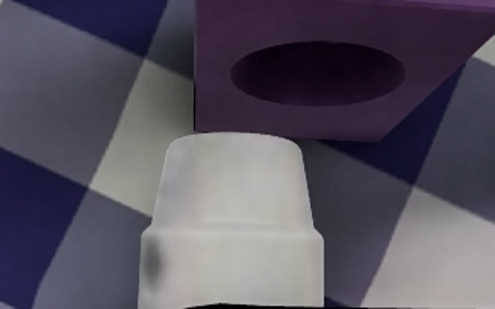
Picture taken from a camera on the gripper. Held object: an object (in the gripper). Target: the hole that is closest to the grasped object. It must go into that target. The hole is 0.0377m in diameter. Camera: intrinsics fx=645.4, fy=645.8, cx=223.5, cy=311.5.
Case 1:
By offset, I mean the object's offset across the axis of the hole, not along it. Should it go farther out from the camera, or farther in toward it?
Farther out from the camera, 2.0 mm.
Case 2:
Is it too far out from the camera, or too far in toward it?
Too far in toward the camera, 2.0 mm.
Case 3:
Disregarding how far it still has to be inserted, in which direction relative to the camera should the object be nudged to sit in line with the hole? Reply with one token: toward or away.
away
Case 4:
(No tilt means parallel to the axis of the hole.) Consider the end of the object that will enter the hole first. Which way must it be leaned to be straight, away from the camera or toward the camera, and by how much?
Away from the camera, 5.5°
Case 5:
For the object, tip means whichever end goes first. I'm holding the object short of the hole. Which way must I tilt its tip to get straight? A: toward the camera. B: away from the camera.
B
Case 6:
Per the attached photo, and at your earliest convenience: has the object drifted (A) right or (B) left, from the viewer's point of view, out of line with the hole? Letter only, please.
B
